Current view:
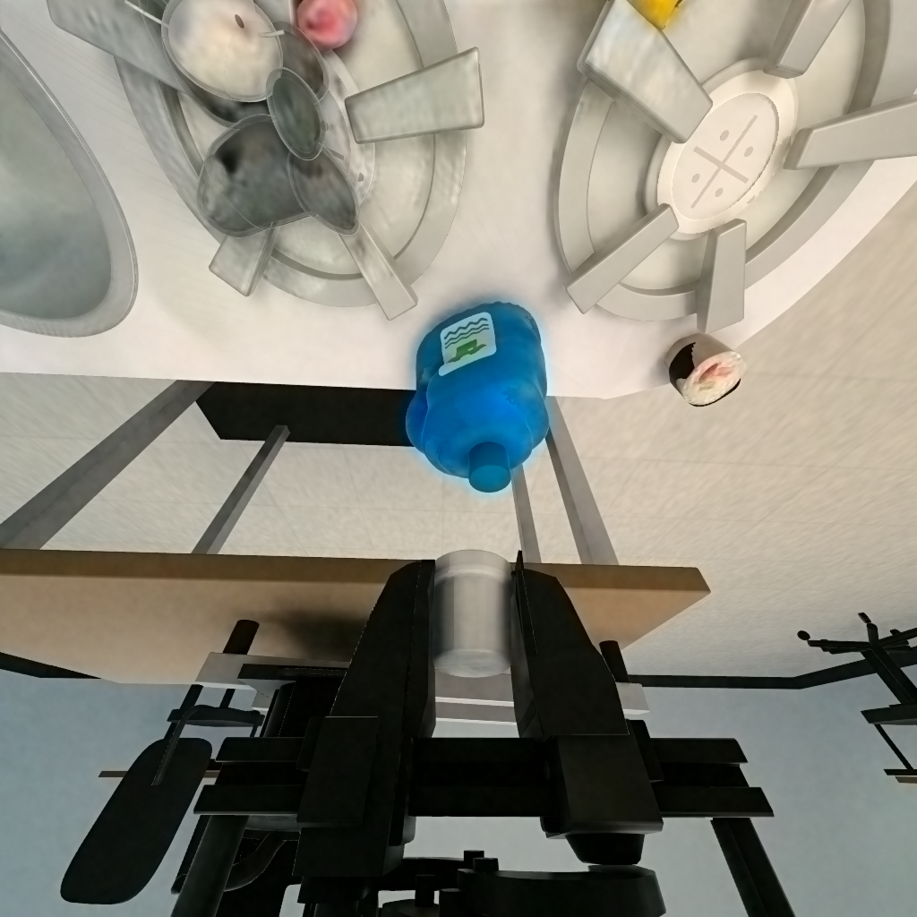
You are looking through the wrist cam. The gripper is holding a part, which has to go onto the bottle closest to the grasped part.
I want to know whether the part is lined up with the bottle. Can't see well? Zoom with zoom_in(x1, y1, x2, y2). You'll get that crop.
zoom_in(350, 370, 700, 720)
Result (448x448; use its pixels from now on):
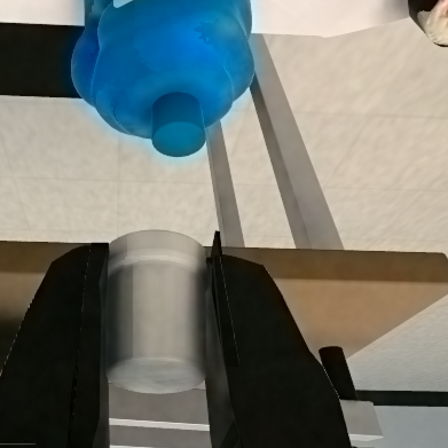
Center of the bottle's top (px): (178, 141)
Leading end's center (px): (154, 259)
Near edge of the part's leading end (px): (151, 228)
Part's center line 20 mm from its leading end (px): (155, 354)
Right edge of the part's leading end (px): (208, 258)
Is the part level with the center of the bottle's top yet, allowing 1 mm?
No
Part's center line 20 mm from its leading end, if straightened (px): (157, 358)
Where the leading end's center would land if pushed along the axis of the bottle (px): (152, 150)
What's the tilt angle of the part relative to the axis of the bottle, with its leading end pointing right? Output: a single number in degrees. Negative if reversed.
1
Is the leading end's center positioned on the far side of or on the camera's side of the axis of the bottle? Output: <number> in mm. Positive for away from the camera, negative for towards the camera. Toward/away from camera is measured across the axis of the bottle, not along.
3.3
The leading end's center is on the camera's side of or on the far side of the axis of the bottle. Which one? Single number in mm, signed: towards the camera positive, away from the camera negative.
-3.3
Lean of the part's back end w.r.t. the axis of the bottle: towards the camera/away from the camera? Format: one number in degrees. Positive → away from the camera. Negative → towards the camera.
-6
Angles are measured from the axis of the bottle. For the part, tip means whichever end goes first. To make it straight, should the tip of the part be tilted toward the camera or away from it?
The tip should be tilted 6° toward the camera.
